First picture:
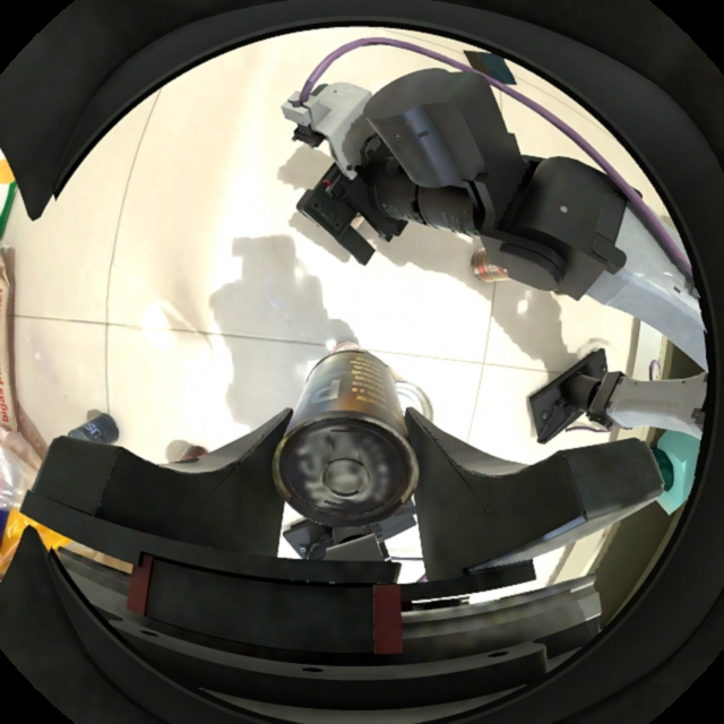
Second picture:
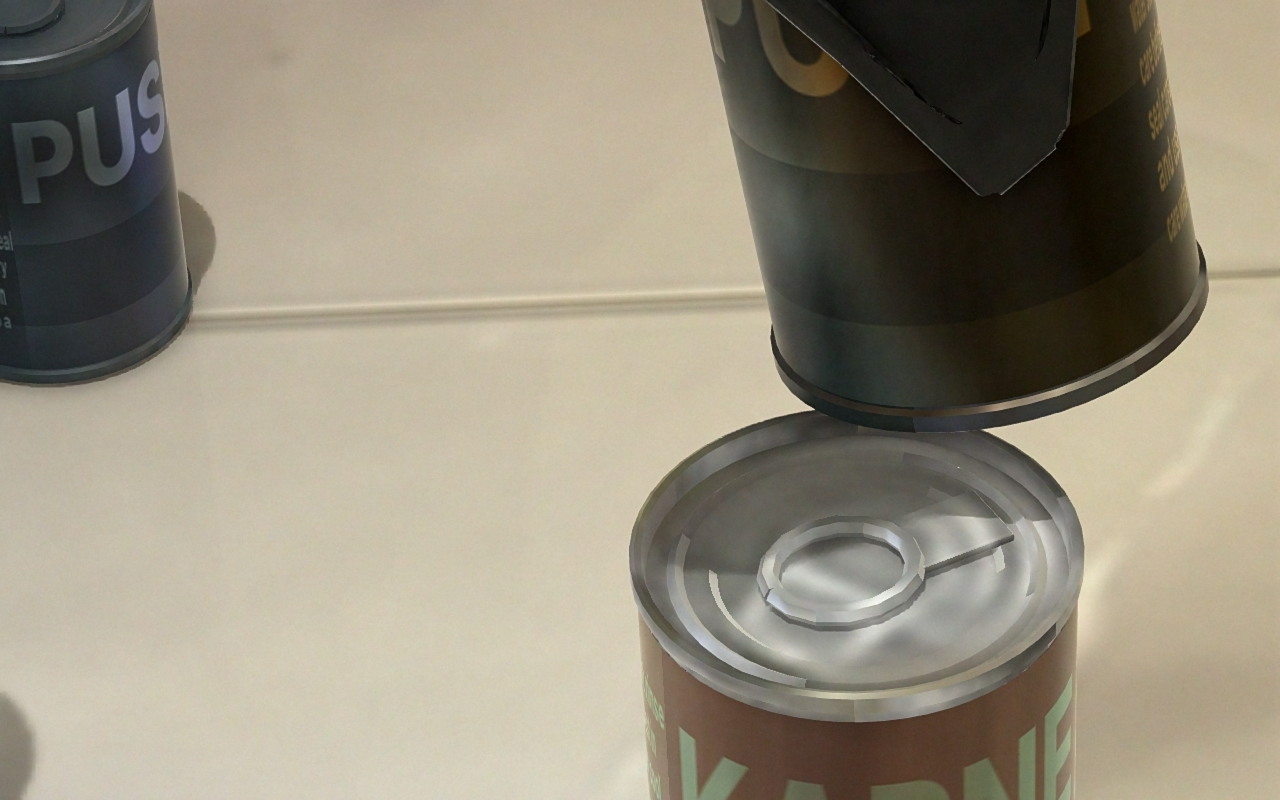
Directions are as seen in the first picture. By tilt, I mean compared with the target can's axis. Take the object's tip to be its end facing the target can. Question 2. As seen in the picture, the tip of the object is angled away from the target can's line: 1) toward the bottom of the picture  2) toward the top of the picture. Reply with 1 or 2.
2
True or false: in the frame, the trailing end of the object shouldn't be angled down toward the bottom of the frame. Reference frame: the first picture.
True
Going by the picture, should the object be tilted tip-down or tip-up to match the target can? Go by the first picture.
tip-down
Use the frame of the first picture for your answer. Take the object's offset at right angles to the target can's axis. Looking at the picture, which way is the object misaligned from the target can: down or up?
Up
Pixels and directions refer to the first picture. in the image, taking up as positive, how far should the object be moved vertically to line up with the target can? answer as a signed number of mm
-22.1 mm
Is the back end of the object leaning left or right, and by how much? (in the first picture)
Left, 9.4°
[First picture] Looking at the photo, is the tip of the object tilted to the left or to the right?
To the right.
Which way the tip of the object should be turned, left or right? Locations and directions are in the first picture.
It should be turned to the left.
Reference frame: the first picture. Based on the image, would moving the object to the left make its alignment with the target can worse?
Yes
